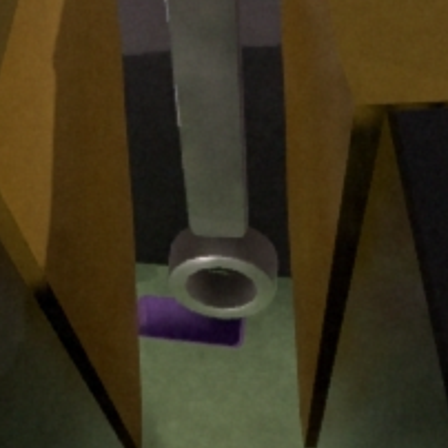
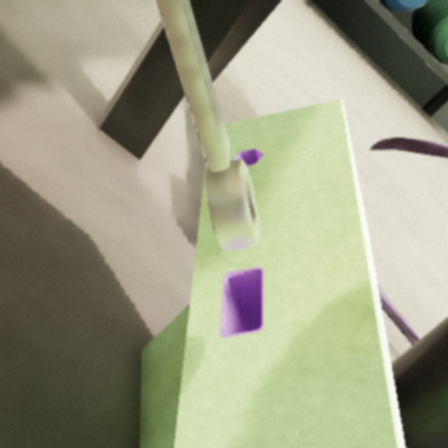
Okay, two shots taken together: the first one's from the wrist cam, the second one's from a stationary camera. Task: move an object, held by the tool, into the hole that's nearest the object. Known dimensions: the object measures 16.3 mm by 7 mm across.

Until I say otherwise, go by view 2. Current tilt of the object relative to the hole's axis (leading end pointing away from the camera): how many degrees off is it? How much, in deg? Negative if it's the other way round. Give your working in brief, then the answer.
If it were straight, the object would be seen about 53° from end-on
It's seen about 51° from end-on
Its back end leans 53 - 51 = 2° nearer to the camera, so its leading end points further from the camera
Final answer: 2
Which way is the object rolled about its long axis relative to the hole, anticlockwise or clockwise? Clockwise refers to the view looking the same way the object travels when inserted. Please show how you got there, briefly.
Across its leading end, its midline runs from (225,241) to (261,234)
Matched to the hole, that would run from (225,240) to (261,235)
So it's rolled about 2° anticlockwise
Final answer: anticlockwise
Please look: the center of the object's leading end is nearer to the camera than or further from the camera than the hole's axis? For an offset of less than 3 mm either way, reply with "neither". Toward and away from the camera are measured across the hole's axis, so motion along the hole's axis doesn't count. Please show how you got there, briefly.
View 2: leading end at (243,238), hole at (242,300)
View 1: leading end at (224,301), hole at (189,320)
Let g be the gap along the axis, d the offset away from view 2's camera, and s the offset to the right in view 2
s ≈ 3.9 mm
In view 2 it looks 11.2 mm out along the axis: 0.75 g + 0.66 d - 0.01 s = 11.2
In view 1 it looks 5.6 mm across the axis (right is positive): 1.0 d + 0.06 s = 5.6
Solving: g = 10.3 mm, d = 5.4 mm
Final answer: further
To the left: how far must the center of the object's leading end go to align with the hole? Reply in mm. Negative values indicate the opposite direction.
3.9
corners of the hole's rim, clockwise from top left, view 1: (142,296), (242,306), (238,346), (135,335)
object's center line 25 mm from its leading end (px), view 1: (217,198)
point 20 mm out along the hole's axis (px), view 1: (185,245)
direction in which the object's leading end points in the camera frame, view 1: [0.11, 0.72, 0.68]
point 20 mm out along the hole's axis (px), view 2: (214,220)
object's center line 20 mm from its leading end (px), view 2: (217,152)
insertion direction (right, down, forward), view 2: [0.25, 0.76, 0.60]
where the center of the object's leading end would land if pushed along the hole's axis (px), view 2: (255,277)
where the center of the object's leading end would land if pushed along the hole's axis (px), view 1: (224,338)
